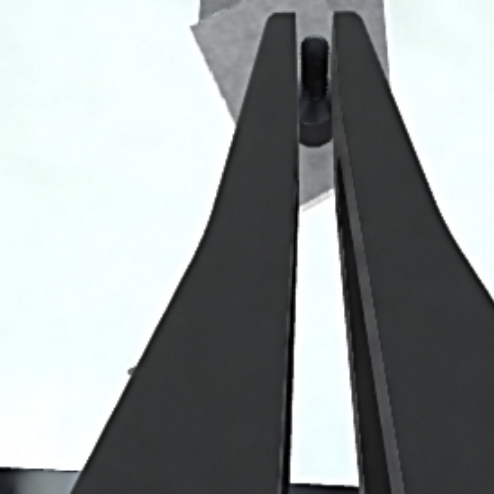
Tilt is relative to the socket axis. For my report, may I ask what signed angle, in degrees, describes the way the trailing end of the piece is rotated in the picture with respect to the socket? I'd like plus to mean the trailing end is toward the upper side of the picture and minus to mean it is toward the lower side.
+11°
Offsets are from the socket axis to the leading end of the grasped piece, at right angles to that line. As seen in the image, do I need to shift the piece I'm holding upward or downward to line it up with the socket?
upward
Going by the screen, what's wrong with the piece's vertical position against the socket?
It's low
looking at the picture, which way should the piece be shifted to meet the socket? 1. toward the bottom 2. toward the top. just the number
2
